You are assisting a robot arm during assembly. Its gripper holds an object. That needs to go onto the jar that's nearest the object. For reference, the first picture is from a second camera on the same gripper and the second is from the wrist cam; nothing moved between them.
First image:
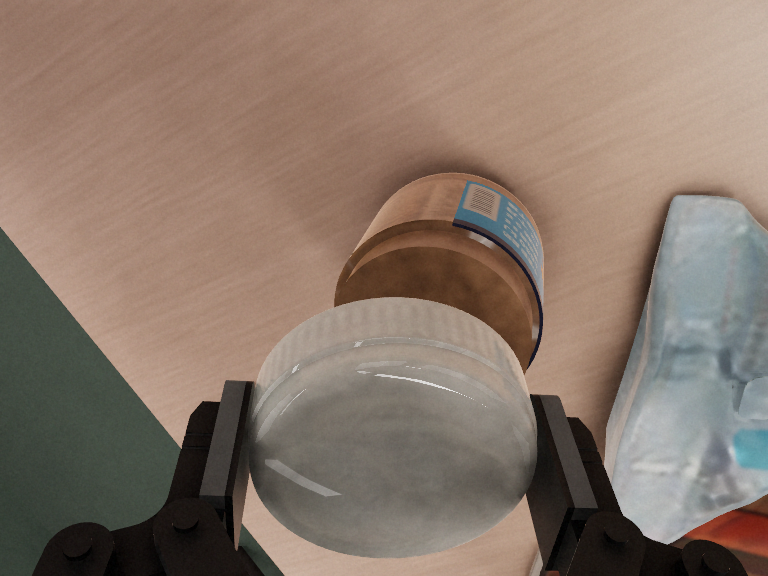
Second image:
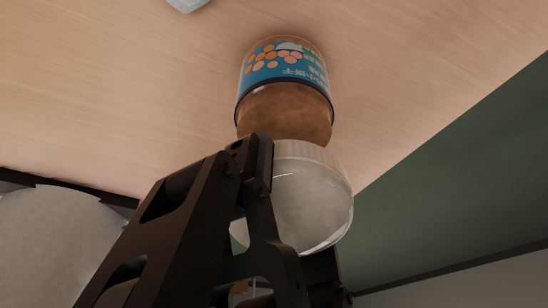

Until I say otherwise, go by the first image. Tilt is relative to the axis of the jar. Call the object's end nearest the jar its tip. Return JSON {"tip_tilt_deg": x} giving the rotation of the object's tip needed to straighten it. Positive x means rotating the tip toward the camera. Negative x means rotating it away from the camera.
{"tip_tilt_deg": -6}

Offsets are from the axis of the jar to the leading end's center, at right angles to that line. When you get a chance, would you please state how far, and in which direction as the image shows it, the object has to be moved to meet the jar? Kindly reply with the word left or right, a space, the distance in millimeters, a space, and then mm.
right 5 mm

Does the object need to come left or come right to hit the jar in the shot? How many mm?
Right, 5 mm

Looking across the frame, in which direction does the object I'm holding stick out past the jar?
To the left.

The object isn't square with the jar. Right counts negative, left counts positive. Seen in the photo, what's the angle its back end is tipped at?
-15°
